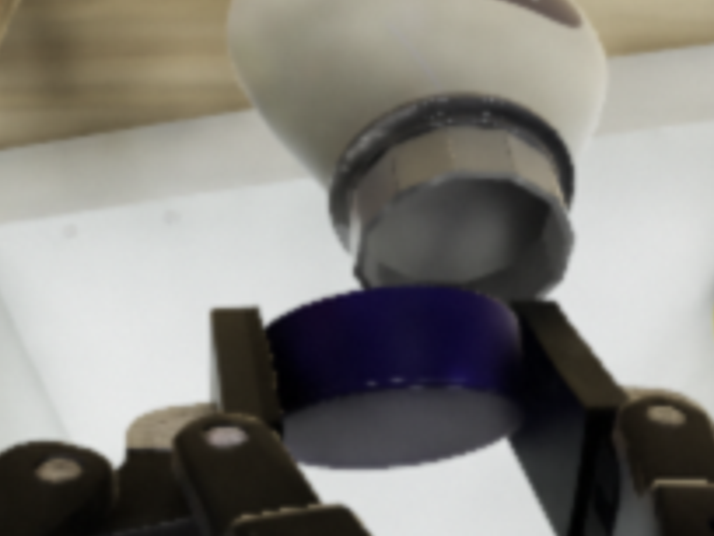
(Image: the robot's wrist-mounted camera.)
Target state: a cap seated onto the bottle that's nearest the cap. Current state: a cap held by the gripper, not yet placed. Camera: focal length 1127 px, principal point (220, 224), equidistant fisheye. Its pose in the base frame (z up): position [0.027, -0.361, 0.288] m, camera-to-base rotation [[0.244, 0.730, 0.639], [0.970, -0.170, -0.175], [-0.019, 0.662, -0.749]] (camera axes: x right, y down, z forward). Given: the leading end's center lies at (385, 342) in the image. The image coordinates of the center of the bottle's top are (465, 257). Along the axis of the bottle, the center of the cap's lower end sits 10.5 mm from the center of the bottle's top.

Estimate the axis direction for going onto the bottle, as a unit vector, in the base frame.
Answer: [0.00, 0.00, -1.00]
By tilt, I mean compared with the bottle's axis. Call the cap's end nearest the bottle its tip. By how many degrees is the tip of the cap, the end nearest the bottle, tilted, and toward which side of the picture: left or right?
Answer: 2° to the right
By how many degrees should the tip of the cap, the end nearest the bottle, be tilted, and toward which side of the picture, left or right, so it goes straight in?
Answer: 2° to the left
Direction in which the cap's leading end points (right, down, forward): [-0.03, -0.87, 0.48]
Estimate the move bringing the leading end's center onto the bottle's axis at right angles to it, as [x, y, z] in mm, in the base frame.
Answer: [-4.4, 14.1, 0.0]
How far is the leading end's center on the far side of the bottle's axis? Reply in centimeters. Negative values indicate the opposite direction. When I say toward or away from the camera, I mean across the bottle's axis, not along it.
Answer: 0.46
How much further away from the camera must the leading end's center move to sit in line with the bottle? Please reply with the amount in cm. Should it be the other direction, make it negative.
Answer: -0.46
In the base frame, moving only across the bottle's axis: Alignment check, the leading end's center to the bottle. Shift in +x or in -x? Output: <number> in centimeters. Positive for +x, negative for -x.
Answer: -0.44
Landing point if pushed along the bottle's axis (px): (379, 293)
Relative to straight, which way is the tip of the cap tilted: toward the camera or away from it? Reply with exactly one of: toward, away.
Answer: toward
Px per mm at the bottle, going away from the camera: 4.7
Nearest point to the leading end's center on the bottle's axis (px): (475, 307)
